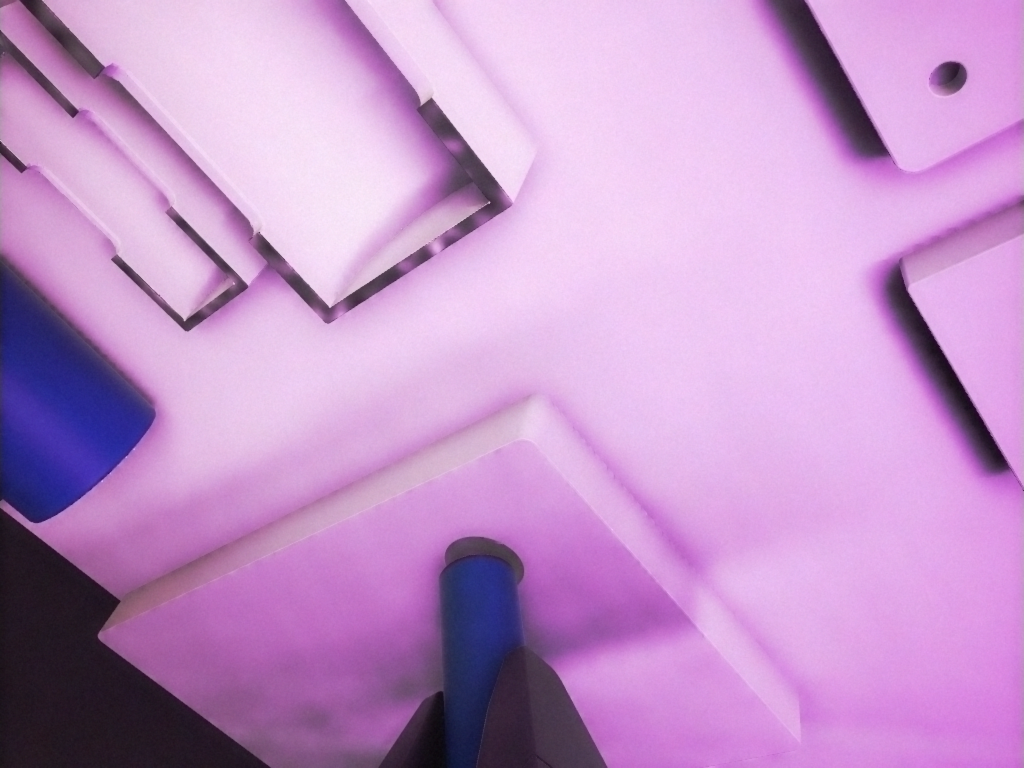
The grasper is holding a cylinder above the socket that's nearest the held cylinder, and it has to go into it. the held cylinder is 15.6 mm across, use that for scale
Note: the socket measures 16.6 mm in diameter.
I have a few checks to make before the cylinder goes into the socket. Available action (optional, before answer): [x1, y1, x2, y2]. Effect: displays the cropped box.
[340, 470, 600, 730]
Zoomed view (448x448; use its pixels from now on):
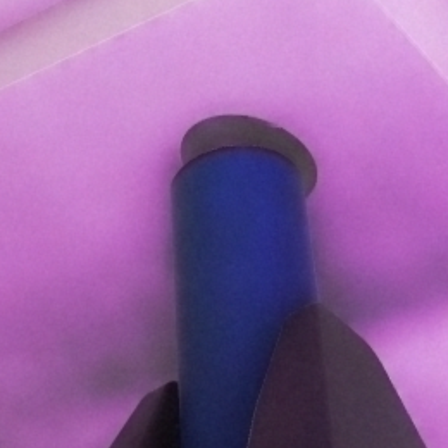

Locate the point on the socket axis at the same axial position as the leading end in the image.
[236, 202]

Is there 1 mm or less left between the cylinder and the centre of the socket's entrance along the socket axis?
No

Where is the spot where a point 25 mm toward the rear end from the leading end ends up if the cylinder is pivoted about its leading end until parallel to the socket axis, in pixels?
[179, 373]

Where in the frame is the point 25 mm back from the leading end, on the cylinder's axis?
[253, 376]

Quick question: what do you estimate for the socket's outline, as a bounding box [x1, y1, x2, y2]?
[180, 115, 316, 210]

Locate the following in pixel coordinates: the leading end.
[236, 186]

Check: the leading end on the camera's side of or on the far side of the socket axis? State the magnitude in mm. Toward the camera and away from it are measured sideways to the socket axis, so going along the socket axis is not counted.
Camera's side, 2.9 mm

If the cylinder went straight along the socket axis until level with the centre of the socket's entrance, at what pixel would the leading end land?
[248, 148]

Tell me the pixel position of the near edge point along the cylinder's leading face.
[248, 141]

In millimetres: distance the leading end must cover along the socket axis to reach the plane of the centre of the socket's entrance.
5.9 mm

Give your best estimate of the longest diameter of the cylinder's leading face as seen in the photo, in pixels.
133 px

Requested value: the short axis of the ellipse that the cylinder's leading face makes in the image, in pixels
86 px

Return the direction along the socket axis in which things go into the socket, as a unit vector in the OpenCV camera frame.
[0.21, -0.60, 0.77]

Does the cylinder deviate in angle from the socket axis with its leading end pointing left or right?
Left

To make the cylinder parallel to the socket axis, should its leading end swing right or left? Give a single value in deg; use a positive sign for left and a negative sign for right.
-17

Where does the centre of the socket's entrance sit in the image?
[247, 164]

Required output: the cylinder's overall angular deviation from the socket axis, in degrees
18 deg
